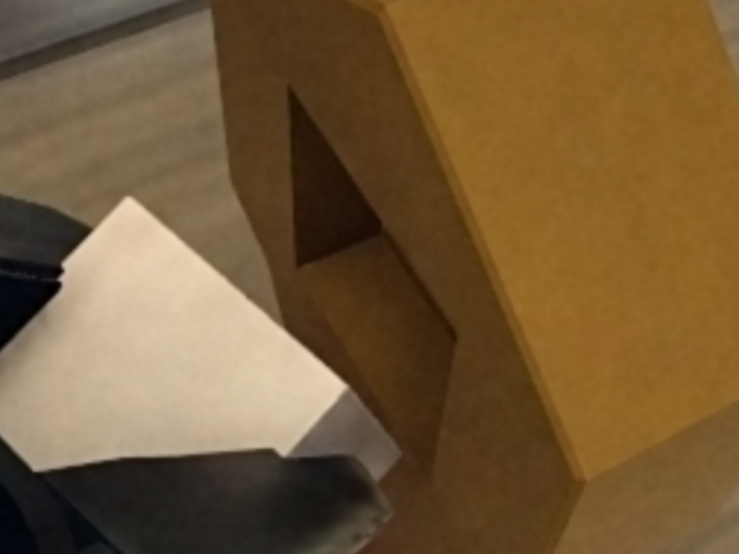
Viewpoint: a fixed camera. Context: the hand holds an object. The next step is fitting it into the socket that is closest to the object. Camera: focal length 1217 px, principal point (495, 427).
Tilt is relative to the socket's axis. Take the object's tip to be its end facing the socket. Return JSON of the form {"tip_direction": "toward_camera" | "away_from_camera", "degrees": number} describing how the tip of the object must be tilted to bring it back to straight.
{"tip_direction": "away_from_camera", "degrees": 9}
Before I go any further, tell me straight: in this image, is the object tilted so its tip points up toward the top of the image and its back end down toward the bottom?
Yes
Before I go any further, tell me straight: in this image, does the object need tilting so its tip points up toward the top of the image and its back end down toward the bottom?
No
